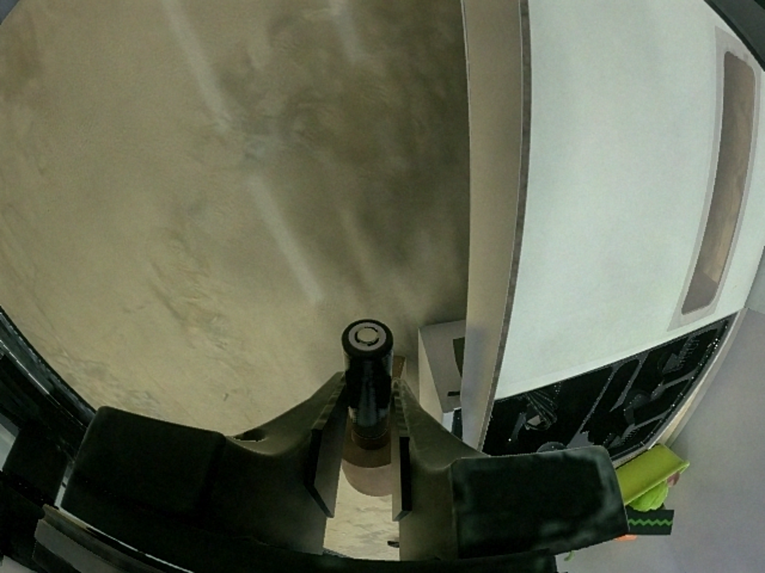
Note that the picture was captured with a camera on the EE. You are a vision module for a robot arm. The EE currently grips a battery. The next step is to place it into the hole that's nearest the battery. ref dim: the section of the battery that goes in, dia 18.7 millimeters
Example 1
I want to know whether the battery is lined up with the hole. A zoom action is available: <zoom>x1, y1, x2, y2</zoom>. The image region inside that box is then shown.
<zoom>270, 320, 440, 490</zoom>
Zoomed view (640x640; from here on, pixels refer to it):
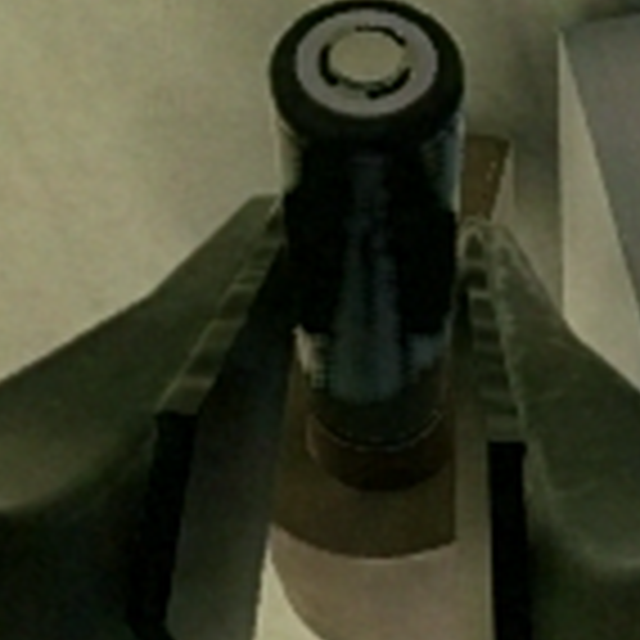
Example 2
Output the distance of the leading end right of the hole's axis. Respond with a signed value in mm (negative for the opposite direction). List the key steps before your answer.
Leading end at (376, 392), hole at (384, 423)
Gap along the axis ≈ 8.7 mm
Pushed straight in, it lands at (382, 426)
Its miss has a component of 2.1 px left
Scale that way ≈ 7.34 px/mm
Offset = 2.1 / 7.34 = 0.3 mm
Answer: -0.3
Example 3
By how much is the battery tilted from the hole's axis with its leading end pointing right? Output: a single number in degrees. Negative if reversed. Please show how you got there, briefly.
Leading end at (376, 392)
50 mm back along its center line: (370, 161)
If it were straight, that would be at (326, 130)
The difference has a component of 37.7 px right
At about 9.76 px/mm, that's 37.7 / 9.76 = 3.9 mm
Its rear end leans asin(3.9 / 50) = 4° that way, so its leading end points left
Answer: -4
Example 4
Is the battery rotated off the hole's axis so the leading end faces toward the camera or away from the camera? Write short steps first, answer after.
If it were straight, the battery would be seen about 33° from end-on
It's seen about 28° from end-on
Its rear end leans 33 - 28 = 5° toward the camera, so its leading end points away from the camera
Answer: Away
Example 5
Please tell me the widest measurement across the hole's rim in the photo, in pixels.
157 px
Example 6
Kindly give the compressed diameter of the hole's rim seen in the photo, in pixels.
131 px
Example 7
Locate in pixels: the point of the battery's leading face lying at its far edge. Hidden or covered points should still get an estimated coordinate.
(365, 334)
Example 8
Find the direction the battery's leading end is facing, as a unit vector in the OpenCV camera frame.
[-0.02, 0.78, 0.63]
